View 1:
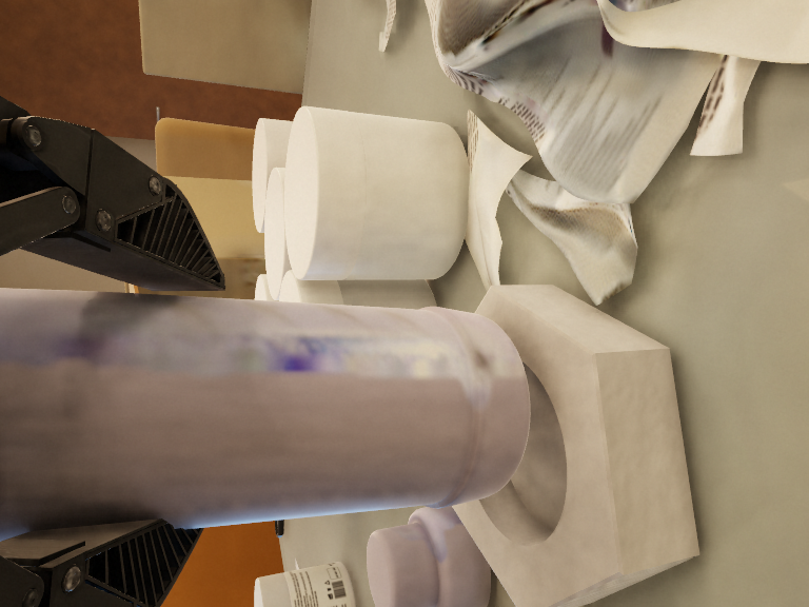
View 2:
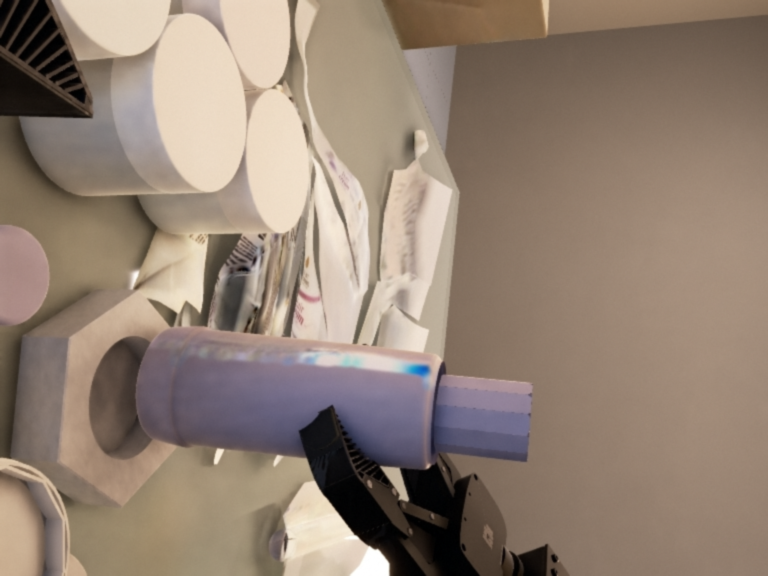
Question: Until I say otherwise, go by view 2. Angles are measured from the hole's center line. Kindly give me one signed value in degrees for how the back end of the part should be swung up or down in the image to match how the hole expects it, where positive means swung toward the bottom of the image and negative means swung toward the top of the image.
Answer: -2°

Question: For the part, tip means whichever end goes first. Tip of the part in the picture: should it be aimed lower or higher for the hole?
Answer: lower

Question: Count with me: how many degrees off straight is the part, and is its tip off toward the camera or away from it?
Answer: 6 degrees, toward the camera.

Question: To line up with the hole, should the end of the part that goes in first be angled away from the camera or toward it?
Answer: away

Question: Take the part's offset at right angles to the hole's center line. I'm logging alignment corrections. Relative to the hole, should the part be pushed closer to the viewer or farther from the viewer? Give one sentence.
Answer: It should be pushed closer to the viewer.

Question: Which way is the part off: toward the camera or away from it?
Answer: Away from the camera, 15.4 mm.

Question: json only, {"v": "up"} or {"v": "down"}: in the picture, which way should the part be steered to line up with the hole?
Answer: {"v": "down"}

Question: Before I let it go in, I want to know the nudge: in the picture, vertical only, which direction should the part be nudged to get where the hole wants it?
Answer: Down

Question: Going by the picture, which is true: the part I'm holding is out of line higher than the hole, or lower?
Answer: higher
